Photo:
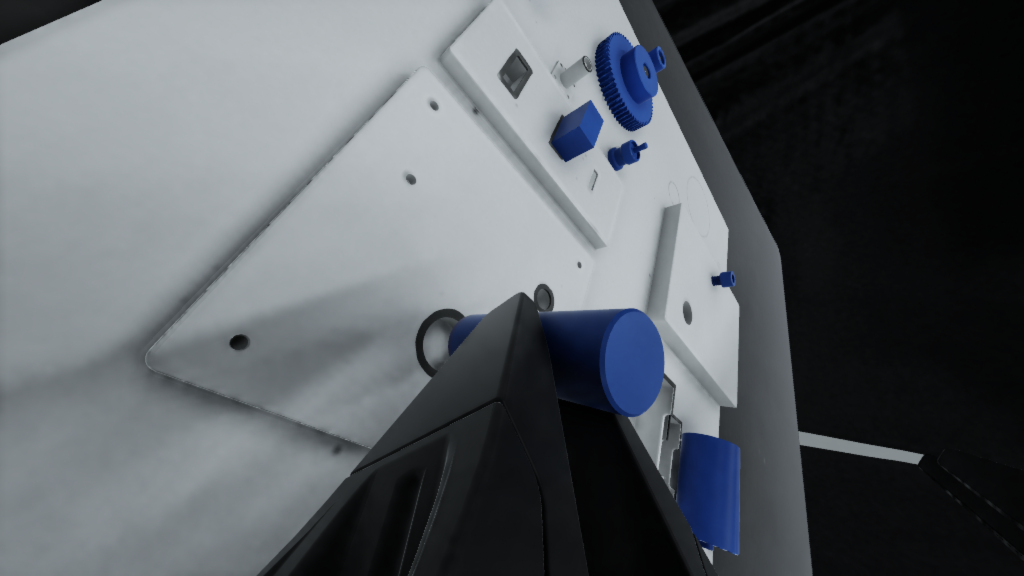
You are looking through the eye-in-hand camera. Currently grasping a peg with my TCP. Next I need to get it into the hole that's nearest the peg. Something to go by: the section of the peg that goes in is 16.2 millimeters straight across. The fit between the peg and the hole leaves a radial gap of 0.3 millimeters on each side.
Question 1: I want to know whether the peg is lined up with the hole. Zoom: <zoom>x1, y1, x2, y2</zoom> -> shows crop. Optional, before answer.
<zoom>340, 140, 770, 570</zoom>
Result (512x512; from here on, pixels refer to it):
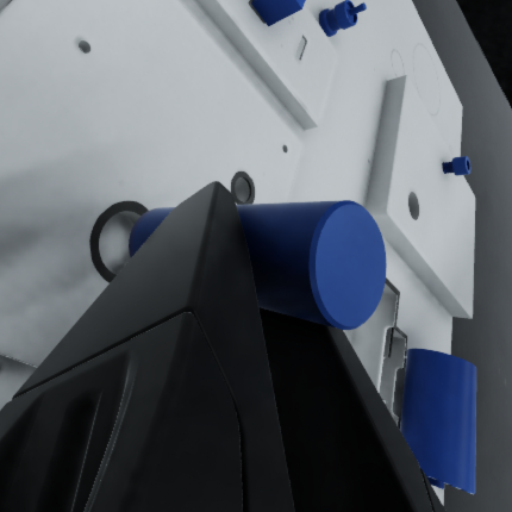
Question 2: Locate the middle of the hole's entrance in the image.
(128, 243)
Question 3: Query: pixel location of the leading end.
(160, 243)
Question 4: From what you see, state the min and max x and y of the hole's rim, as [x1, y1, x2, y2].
[98, 210, 155, 276]
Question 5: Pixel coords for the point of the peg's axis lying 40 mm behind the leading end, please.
(295, 257)
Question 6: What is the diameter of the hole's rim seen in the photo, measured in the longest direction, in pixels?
66 px
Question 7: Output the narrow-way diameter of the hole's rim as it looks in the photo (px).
56 px
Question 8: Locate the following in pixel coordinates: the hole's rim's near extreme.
(98, 243)
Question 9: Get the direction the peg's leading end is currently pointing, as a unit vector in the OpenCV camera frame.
[-0.59, 0.09, 0.81]
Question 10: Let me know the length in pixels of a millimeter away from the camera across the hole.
3.3
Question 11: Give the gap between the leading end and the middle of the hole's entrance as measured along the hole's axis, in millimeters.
16.8 mm
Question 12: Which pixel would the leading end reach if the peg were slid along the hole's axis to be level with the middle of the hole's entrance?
(122, 243)
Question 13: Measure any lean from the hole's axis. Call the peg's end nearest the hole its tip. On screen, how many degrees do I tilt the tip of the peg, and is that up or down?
3°, down
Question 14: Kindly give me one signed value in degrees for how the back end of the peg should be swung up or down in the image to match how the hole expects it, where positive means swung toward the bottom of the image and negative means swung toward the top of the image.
-3°
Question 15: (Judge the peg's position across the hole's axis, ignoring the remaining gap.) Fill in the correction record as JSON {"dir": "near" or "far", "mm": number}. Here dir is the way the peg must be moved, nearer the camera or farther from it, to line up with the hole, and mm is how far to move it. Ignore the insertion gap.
{"dir": "far", "mm": 1.8}
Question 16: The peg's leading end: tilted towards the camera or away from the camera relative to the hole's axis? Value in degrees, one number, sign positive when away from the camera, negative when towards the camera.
7
